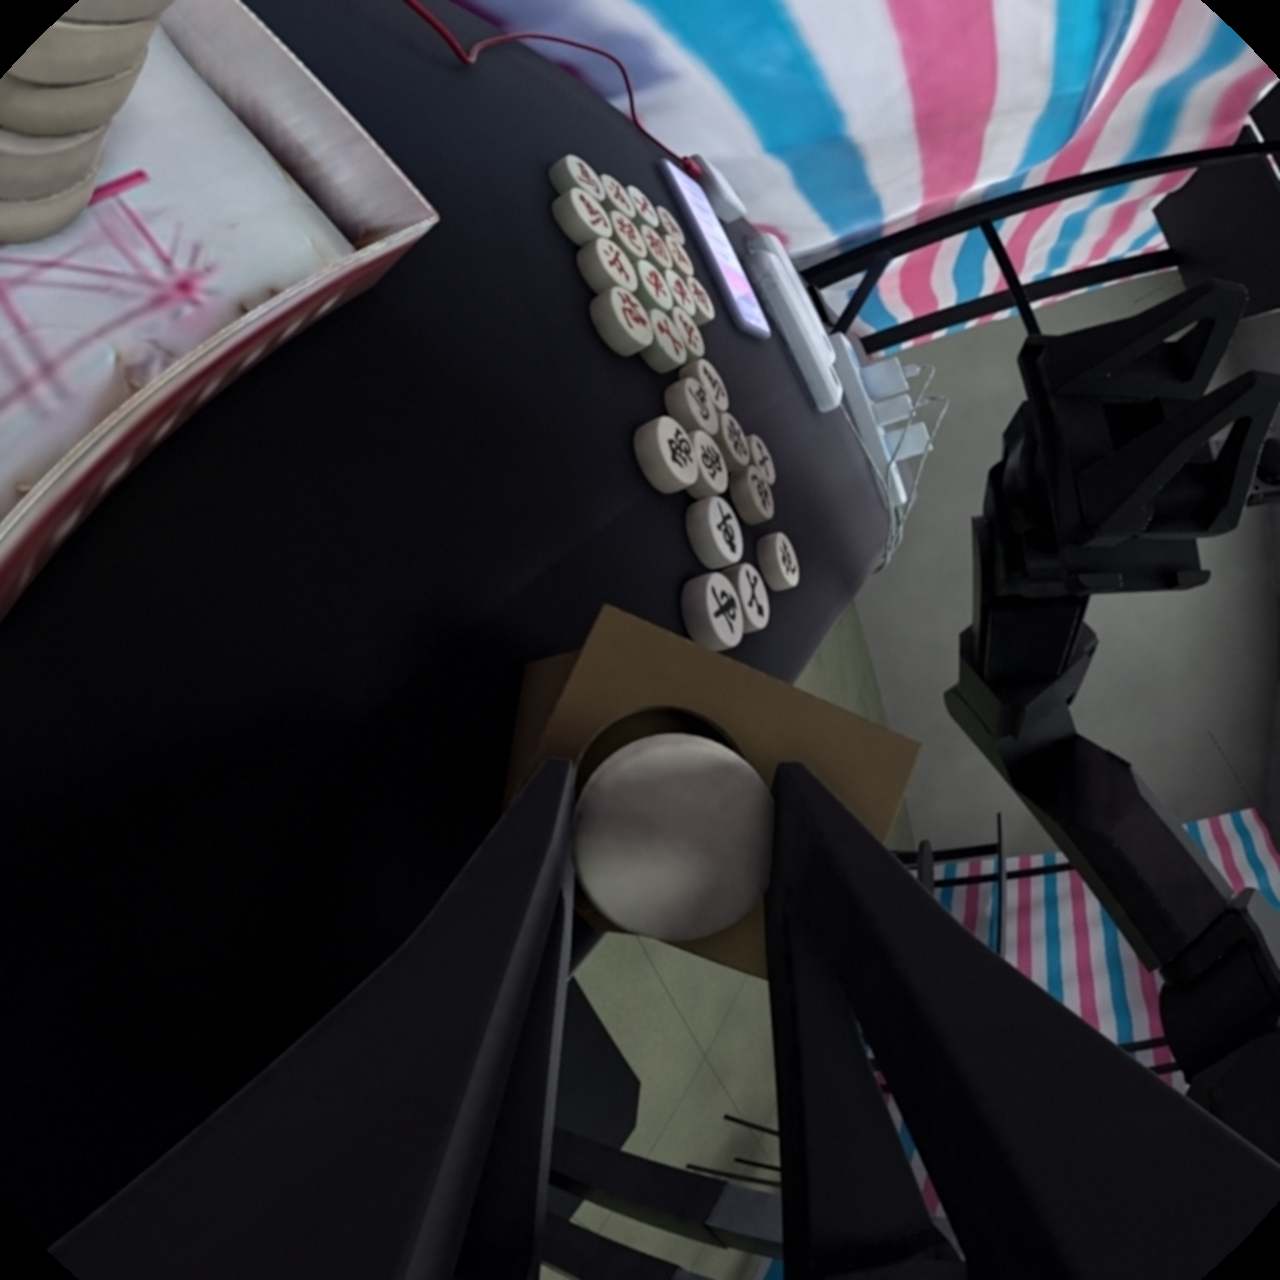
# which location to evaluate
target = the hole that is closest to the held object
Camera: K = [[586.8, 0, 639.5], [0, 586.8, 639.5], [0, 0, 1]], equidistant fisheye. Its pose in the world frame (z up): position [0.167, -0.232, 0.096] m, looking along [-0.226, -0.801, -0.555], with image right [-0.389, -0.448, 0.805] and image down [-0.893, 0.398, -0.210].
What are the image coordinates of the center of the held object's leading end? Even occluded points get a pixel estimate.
(672, 826)

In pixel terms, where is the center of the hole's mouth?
(661, 797)

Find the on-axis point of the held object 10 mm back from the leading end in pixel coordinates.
(677, 846)

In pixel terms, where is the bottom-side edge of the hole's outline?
(661, 887)

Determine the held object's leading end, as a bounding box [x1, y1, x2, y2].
[577, 733, 764, 912]

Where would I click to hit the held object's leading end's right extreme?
(765, 823)

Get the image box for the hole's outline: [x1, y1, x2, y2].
[568, 705, 752, 887]

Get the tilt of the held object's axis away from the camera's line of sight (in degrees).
15°

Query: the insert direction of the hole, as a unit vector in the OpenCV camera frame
[0.01, 0.20, 0.98]

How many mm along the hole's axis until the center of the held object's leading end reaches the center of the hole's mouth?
Can't tell exactly when looking along the axis: roughly 0 to 6 mm. A side view would help.

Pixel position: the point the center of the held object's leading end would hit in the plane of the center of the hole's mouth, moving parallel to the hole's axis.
(670, 822)

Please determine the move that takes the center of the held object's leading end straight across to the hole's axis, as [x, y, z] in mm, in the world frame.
[3.7, -1.5, -0.8]

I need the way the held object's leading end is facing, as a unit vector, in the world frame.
[-0.28, -0.77, -0.58]

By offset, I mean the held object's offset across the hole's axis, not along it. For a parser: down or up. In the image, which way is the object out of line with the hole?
down

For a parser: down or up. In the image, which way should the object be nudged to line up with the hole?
up

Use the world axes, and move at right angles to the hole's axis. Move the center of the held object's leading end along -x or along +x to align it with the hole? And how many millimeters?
+x, 3.7 mm

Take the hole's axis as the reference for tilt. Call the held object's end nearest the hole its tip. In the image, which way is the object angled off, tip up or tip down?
Tip up

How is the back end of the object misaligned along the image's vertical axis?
Tilted down

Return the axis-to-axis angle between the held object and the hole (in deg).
8°
